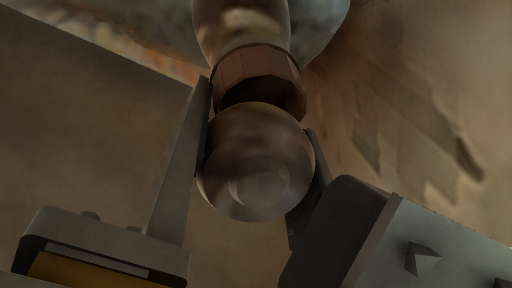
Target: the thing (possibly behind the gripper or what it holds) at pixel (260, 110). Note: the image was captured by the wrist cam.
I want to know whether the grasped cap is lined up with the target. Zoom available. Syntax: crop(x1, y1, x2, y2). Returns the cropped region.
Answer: crop(150, 30, 380, 260)
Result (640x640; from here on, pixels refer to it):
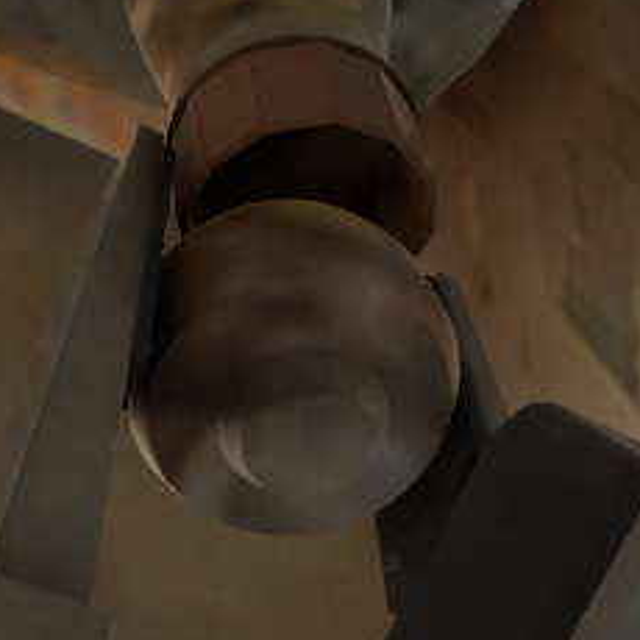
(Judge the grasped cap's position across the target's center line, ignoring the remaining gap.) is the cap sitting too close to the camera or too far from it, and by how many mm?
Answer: too far from the camera, 9.9 mm
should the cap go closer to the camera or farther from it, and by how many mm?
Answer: closer to the camera, 9.9 mm
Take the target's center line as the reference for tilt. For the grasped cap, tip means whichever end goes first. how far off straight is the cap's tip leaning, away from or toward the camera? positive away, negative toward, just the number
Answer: +19°
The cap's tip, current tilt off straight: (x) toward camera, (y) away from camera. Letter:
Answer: y
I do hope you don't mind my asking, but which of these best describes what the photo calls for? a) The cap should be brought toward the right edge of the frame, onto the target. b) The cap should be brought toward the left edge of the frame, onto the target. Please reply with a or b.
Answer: a
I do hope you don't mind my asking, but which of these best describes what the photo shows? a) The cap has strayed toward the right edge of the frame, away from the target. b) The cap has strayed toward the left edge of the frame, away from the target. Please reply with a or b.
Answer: b
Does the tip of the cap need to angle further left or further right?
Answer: Further right
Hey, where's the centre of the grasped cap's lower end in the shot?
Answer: x=282, y=336
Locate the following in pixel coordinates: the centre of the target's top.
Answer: x=308, y=225
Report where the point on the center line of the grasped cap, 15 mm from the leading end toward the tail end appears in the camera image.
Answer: x=296, y=392
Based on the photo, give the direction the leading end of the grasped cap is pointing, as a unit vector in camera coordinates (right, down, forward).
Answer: [-0.13, -0.46, 0.88]
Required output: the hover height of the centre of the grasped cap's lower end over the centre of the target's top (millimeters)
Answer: 10.7
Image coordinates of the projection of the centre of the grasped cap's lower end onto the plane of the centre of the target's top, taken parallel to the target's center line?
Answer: x=273, y=283
